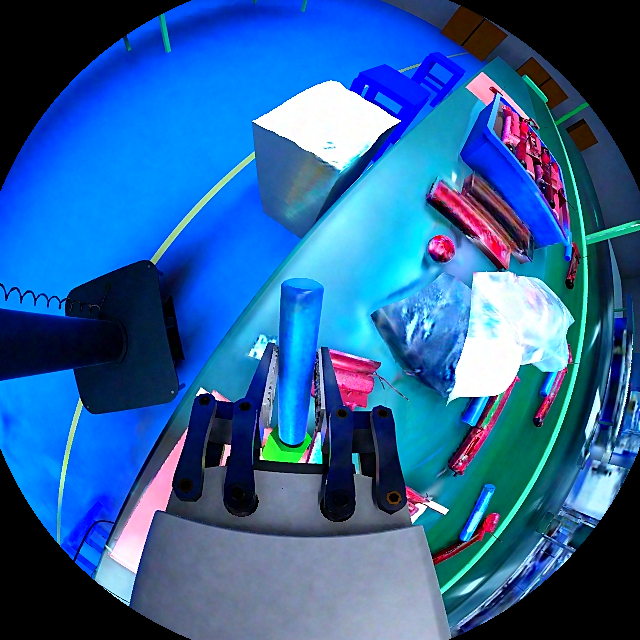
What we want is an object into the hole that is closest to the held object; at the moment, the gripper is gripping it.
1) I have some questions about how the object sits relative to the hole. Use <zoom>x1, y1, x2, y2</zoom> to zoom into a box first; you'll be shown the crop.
<zoom>260, 360, 370, 470</zoom>
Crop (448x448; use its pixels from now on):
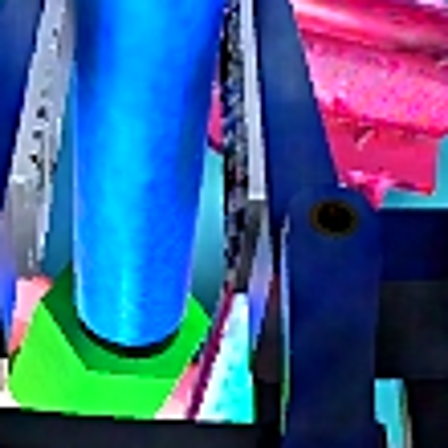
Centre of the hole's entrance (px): [127, 312]
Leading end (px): [131, 304]
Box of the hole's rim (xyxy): [72, 267, 181, 359]
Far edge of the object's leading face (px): [149, 266]
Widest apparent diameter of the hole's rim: 113 px
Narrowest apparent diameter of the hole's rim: 86 px
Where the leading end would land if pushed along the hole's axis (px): [127, 313]
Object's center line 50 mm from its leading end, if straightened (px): [202, 161]

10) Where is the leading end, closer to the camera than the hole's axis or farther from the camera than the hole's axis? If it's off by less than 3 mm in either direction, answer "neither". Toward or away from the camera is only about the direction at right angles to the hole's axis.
neither

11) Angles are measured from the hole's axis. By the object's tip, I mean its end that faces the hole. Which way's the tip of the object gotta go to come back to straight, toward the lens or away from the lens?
Toward

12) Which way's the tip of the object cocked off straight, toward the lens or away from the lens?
Away

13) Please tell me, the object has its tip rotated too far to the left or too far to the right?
Too far to the right.

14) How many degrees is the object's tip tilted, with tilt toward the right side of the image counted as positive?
13°
